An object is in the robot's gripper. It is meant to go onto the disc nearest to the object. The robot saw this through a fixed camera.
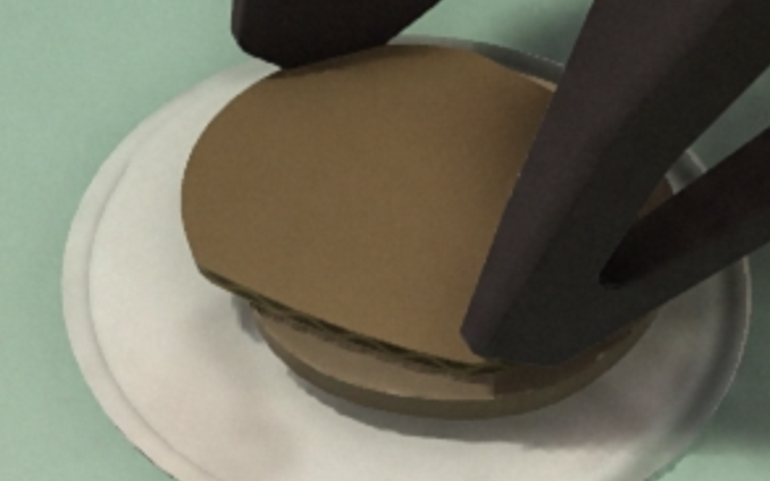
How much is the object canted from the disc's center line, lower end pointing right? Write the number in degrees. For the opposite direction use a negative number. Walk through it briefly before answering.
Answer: Lower end at (422, 206)
10 mm back along its center line: (419, 148)
If it were straight, that would be at (418, 147)
The difference has a component of 1.1 px right
At about 8.96 px/mm, that's 1.1 / 8.96 = 0.1 mm
Its back end leans asin(0.1 / 10) = 1° that way, so its lower end points left
Answer: -1

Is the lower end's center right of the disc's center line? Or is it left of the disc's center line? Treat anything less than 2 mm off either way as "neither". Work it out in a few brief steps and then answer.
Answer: Lower end at (422, 206), disc at (461, 213)
Gap along the axis ≈ 1.5 mm
Pushed straight on, it lands at (423, 214)
Its miss has a component of 37.9 px left
Scale that way ≈ 8.27 px/mm
Offset = 37.9 / 8.27 = 4.6 mm
Answer: Left
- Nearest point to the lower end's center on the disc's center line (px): (461, 205)
